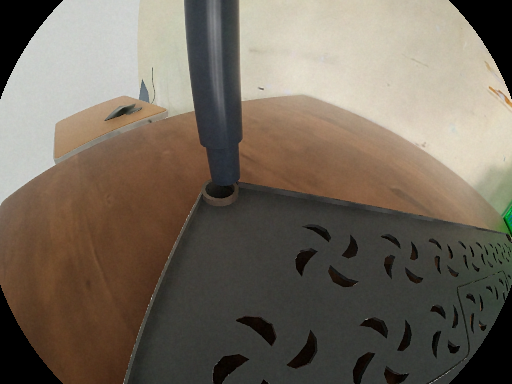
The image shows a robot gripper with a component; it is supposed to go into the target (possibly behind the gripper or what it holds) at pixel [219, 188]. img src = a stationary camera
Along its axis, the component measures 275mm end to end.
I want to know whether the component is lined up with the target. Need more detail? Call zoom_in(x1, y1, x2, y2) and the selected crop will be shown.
zoom_in(120, 60, 310, 250)
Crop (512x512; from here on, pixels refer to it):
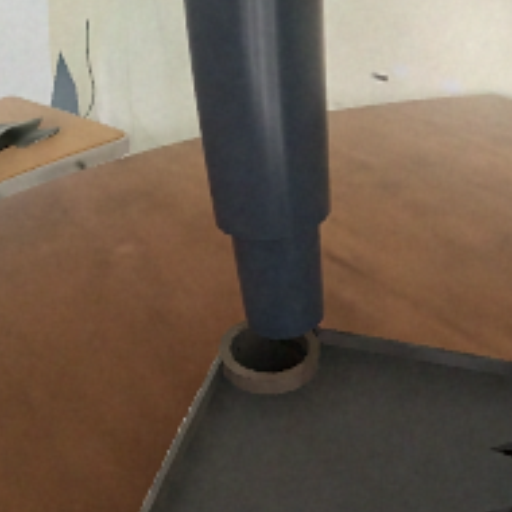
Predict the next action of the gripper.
Tilt the component's top 7° right and 2° away from the camera, pivoting on its bottom. Move the component 2.5 mm left and 0.6 mm towards the camera. Then push it straight in.
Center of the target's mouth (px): [269, 345]
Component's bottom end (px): [285, 312]
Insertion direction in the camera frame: [-0.11, 0.75, 0.65]
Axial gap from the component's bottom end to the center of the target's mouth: 6.4 mm
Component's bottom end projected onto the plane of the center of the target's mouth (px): [284, 343]
